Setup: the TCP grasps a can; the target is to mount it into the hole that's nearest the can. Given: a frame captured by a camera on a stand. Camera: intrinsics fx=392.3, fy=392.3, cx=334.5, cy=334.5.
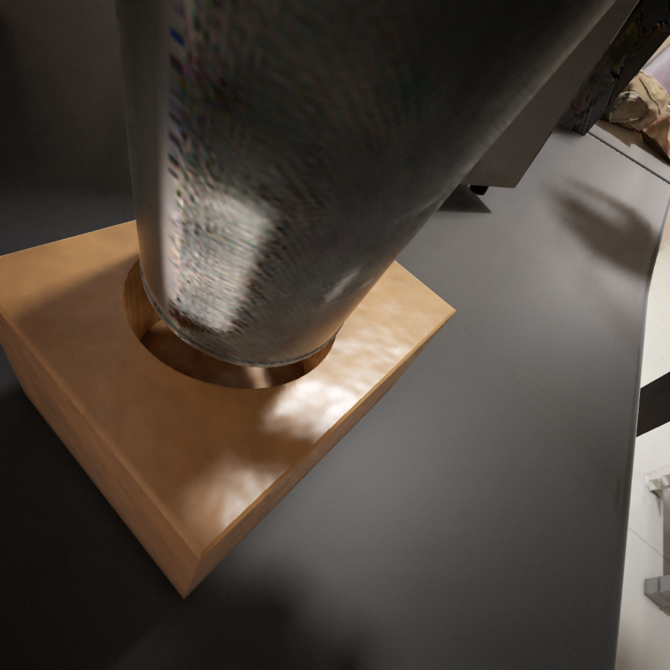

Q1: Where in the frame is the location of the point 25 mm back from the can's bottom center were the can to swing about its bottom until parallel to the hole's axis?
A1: (274, 186)
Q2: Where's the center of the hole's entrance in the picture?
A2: (239, 299)
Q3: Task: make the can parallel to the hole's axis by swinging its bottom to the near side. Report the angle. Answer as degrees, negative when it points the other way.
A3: 12
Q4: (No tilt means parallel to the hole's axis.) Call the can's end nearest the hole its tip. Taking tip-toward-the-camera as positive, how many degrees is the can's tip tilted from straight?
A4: -12 degrees
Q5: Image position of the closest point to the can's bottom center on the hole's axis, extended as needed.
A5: (244, 278)
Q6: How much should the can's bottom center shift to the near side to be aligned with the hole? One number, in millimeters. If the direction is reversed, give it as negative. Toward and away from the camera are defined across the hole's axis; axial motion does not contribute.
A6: 3.4
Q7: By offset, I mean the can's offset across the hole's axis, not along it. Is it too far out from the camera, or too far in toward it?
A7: Too far out from the camera, 3.4 mm.
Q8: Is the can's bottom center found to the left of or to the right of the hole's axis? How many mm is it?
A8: 1.8 mm right
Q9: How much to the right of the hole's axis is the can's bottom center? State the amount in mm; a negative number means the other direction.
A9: 1.8
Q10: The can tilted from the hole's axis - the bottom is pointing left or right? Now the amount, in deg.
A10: 3° left
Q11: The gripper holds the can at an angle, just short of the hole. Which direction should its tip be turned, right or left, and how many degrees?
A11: Right, 3 degrees
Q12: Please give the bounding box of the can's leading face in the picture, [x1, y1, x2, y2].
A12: [139, 191, 347, 368]
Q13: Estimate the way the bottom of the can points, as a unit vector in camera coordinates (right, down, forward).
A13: [-0.37, 0.42, 0.83]
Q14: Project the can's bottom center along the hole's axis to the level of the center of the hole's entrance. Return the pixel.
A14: (248, 292)
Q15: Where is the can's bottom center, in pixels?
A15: (253, 271)
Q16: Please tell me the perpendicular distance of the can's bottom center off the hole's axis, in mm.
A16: 3.8
